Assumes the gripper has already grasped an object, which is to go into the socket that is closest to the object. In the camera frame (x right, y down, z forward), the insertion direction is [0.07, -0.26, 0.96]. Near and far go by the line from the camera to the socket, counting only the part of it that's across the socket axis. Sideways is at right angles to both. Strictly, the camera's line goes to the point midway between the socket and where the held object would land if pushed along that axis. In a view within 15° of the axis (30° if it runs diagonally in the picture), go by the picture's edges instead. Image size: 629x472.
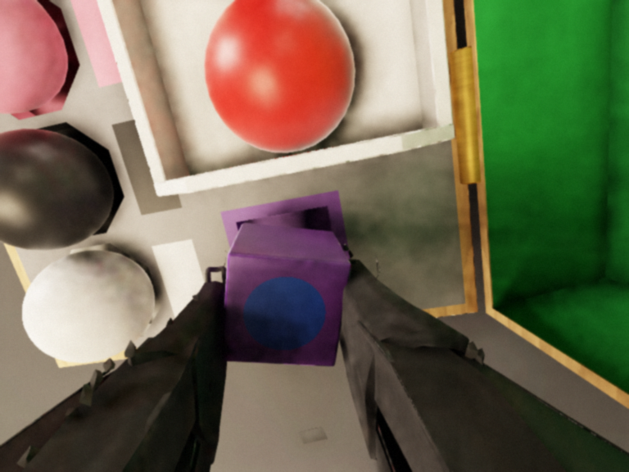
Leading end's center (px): (284, 269)
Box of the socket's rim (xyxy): [235, 206, 343, 305]
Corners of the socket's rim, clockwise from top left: (235, 221), (328, 206), (343, 294), (255, 305)
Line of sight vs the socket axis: 20.9°
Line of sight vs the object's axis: 21.9°
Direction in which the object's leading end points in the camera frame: [-0.09, -0.28, 0.96]
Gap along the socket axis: 9.6 mm

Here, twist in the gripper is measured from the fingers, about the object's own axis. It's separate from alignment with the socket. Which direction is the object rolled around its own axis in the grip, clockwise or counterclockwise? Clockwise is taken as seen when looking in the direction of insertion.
Clockwise

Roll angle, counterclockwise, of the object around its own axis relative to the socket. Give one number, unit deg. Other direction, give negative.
-17.4

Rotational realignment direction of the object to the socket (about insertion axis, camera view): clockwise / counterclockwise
counterclockwise

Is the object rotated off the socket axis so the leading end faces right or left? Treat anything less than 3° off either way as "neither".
Left

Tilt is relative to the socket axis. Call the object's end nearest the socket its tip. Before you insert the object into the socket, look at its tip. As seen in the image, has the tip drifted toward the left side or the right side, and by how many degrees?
The left side, 9.1 degrees
